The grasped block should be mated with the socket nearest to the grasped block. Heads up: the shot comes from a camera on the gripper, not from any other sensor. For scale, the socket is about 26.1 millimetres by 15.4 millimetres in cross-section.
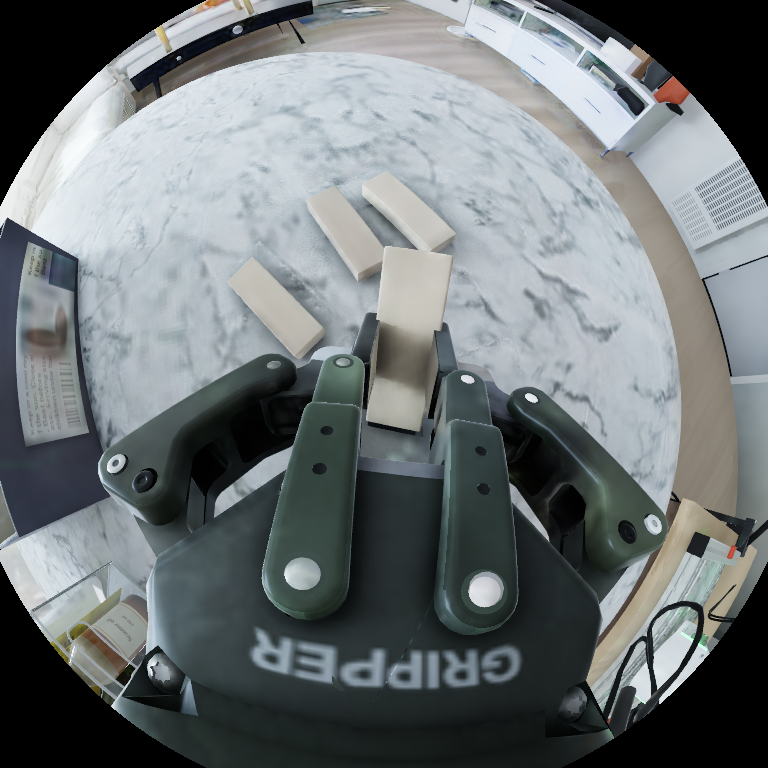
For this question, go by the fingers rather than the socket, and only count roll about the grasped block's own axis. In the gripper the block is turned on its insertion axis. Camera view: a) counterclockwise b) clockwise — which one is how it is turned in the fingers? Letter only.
b

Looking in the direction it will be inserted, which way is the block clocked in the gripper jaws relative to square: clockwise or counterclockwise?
Clockwise

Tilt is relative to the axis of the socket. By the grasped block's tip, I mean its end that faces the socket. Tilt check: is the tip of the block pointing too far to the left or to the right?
right

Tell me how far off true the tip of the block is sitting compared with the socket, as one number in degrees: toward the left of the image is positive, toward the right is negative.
-6°

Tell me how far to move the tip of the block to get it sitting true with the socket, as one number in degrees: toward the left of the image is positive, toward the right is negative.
6°

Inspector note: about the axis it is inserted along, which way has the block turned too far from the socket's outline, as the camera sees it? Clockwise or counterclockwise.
clockwise

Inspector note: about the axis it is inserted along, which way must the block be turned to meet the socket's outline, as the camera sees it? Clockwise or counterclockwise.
counterclockwise
